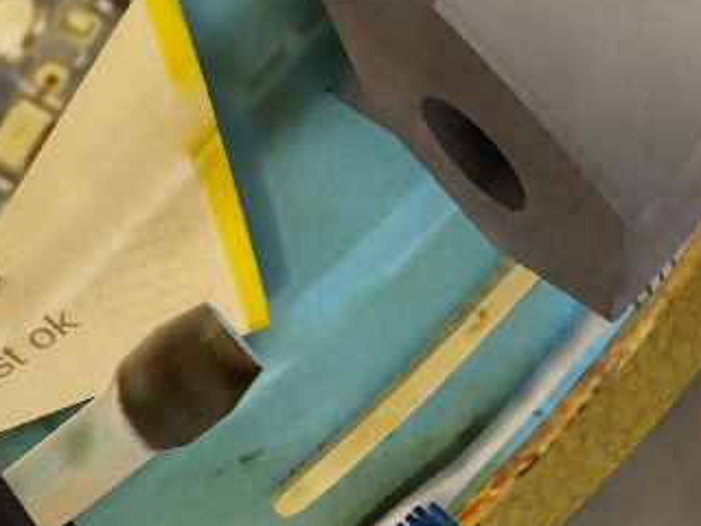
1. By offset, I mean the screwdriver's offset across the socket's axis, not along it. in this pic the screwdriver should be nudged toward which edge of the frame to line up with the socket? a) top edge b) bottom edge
b
